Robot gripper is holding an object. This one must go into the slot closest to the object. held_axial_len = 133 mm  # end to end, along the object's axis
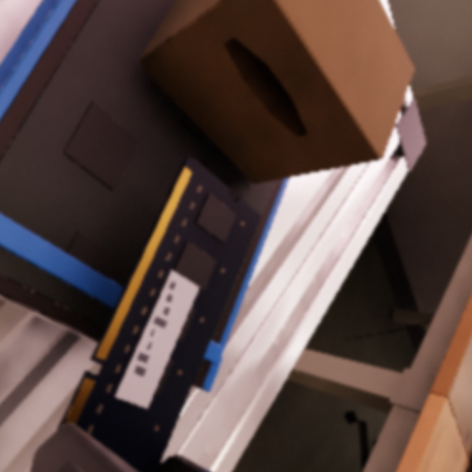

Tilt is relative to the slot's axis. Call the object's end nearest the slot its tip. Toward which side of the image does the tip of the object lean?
Left
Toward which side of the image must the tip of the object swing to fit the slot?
Right
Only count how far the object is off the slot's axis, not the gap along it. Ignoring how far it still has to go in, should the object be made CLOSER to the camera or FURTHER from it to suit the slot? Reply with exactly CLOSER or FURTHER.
CLOSER
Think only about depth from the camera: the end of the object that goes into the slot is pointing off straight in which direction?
Toward the camera
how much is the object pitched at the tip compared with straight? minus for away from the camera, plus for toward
+5°
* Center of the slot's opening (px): (269, 91)
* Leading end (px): (226, 187)
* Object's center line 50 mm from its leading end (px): (150, 360)
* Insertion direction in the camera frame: [0.43, -0.86, 0.28]
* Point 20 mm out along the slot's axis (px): (241, 148)
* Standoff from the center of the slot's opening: 27.6 mm
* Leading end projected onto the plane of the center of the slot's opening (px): (263, 111)
